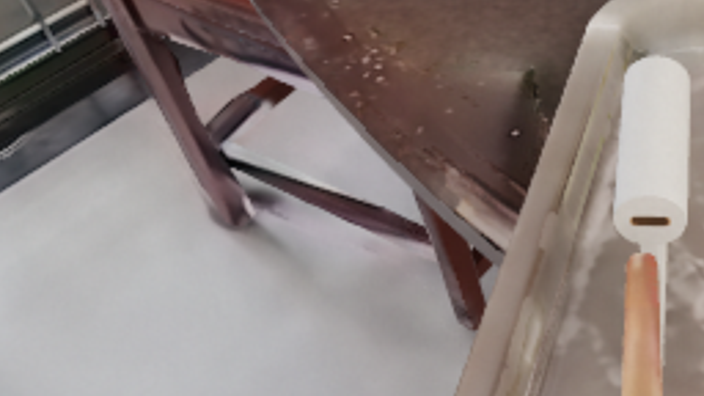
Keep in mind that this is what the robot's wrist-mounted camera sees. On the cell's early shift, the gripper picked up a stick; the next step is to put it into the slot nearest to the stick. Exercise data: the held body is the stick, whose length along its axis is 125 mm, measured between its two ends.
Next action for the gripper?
Tilt the stick's back end 9° further from the camera, pivoting on its leading end. Shift the stick 1.3 mm to the right and 3.6 mm nearer to the camera. Then guide it straight in.
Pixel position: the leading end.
(642, 256)
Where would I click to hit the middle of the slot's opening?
(650, 221)
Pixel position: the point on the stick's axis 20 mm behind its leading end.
(642, 318)
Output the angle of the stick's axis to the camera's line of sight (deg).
41°
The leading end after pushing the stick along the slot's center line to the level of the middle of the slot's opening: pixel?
(643, 231)
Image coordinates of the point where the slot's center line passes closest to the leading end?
(649, 246)
